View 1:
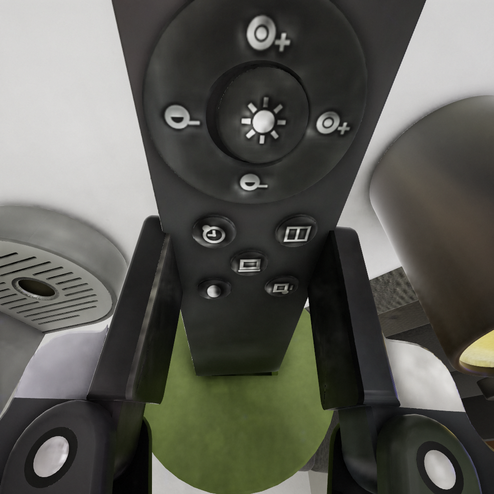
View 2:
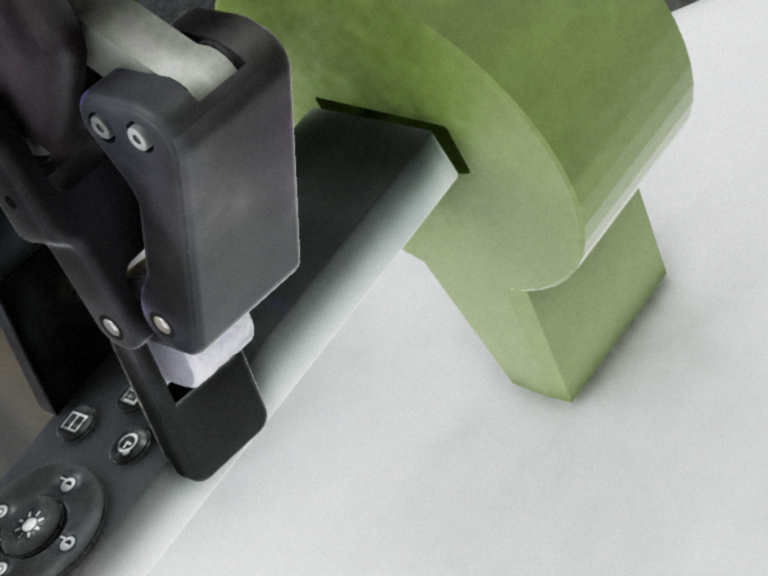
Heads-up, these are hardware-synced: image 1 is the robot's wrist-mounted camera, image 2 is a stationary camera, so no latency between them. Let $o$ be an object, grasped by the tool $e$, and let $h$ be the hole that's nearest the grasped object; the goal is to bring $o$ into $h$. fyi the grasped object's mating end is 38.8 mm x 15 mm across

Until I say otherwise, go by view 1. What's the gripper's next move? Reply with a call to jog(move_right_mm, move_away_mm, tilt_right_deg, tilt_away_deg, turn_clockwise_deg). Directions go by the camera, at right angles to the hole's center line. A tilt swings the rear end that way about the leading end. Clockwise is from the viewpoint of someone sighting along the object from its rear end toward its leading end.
jog(-0.1, 0.5, 0, -1, 3)

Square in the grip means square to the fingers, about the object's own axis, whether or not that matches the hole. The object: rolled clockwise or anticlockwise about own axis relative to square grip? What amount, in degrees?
Anticlockwise, 5 degrees
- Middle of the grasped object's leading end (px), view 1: x=237, y=358
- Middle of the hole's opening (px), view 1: x=236, y=358
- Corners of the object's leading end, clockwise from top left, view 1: x=197, y=345, x=274, y=341, x=278, y=372, x=195, y=377
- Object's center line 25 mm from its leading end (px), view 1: x=239, y=334
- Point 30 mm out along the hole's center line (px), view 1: x=238, y=330
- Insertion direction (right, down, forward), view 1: [-0.05, 0.69, 0.72]
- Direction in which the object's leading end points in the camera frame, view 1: [-0.06, 0.71, 0.70]
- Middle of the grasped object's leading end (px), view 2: x=386, y=141
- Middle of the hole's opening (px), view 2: x=392, y=137
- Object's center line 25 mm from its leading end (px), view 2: x=318, y=225
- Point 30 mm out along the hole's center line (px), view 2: x=310, y=236
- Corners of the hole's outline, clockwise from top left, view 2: x=313, y=96, x=445, y=126, x=474, y=178, x=343, y=146
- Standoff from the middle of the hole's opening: 1.8 mm
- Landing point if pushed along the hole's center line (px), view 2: x=391, y=135
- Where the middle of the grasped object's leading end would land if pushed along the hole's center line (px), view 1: x=237, y=359
